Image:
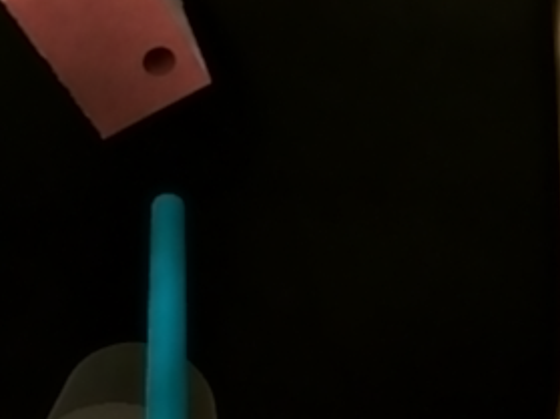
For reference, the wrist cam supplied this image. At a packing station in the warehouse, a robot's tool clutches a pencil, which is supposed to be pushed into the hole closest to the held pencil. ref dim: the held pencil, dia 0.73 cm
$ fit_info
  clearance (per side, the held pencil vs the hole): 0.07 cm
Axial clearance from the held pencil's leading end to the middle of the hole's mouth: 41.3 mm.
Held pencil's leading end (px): (168, 203)
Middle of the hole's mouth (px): (159, 61)
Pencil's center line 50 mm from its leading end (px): (166, 388)
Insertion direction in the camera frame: [-0.15, -0.72, 0.68]
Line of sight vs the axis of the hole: 28°
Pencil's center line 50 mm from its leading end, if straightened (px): (207, 368)
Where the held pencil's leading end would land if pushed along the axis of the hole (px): (146, 111)
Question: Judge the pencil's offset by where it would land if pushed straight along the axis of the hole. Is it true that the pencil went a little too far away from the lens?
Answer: Yes
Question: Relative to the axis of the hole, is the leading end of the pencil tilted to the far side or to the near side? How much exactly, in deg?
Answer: Near side, 5°
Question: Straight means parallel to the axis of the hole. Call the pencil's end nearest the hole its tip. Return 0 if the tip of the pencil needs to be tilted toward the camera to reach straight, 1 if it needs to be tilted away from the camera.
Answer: 1
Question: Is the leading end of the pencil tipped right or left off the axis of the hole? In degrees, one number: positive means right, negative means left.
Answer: 10
